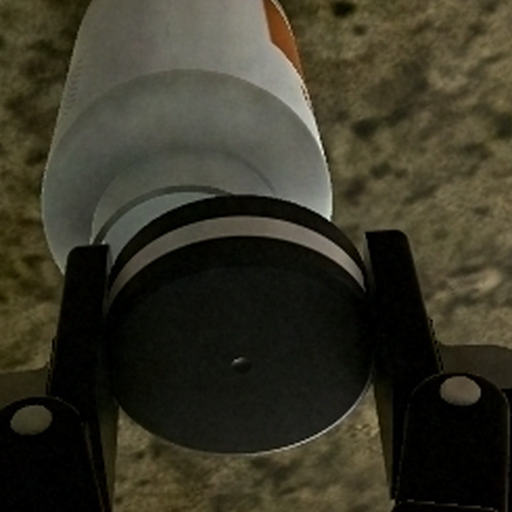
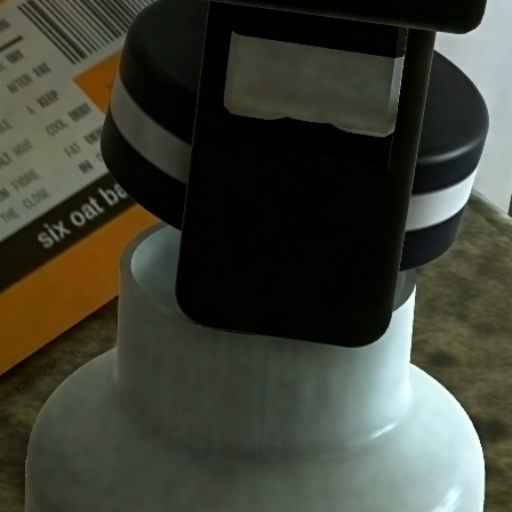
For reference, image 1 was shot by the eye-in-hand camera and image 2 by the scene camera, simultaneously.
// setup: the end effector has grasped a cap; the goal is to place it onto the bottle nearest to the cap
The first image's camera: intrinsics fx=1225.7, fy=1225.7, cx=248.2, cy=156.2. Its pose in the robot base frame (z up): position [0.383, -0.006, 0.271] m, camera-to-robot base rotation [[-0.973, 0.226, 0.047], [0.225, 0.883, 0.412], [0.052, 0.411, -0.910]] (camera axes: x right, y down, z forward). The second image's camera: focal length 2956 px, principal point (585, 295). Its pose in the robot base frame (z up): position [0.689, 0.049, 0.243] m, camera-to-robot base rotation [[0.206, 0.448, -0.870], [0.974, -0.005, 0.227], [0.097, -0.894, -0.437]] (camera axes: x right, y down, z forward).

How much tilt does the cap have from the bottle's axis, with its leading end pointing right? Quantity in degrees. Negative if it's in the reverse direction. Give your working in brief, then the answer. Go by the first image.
Leading end at (237, 297)
10 mm back along its center line: (240, 343)
If it were straight, that would be at (240, 333)
The difference has a component of 0.9 px left
At about 6.93 px/mm, that's 0.9 / 6.93 = 0.1 mm
Its tail end leans asin(0.1 / 10) = 1° that way, so its leading end points right
Answer: +1

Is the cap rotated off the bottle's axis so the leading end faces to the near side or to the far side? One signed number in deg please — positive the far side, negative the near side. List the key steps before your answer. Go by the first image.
Leading end at (237, 297)
10 mm back along its center line: (240, 343)
If it were straight, that would be at (240, 333)
The difference has a component of 11.1 px to the far side
At about 5.89 px/mm, that's 11.1 / 5.89 = 1.9 mm
Its tail end leans asin(1.9 / 10) = 11° that way, so its leading end points to the near side
Answer: -11

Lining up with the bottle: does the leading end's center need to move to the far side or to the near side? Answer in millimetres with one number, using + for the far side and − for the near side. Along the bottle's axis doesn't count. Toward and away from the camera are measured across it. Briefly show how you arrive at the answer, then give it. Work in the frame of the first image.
The first image: leading end at (237, 297), bottle at (188, 276)
The second image: leading end at (280, 184), bottle at (268, 268)
Let g be the gap along the axis, d the offset away from the first image's camera, and s the offset to the right in the first image
s ≈ 7.4 mm
In the first image it looks 3.3 mm out along the axis: 0.5 g + 0.87 d - 0.03 s = 3.3
In the second image it looks 9.2 mm out along the axis: 0.9 g - 0.03 d + 0.44 s = 9.2
Solving: g = 6.6 mm, d = 0.2 mm
Answer: -0.2
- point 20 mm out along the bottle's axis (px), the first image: (189, 347)
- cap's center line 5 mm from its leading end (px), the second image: (291, 144)
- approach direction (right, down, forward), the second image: [-0.10, 0.89, 0.44]
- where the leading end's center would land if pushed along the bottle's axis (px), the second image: (277, 239)
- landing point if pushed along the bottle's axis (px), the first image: (236, 275)

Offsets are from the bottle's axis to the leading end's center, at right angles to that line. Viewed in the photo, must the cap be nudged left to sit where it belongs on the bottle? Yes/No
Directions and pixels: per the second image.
Yes

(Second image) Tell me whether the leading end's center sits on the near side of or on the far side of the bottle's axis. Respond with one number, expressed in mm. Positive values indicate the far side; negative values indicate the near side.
+7.4

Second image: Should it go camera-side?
Yes.
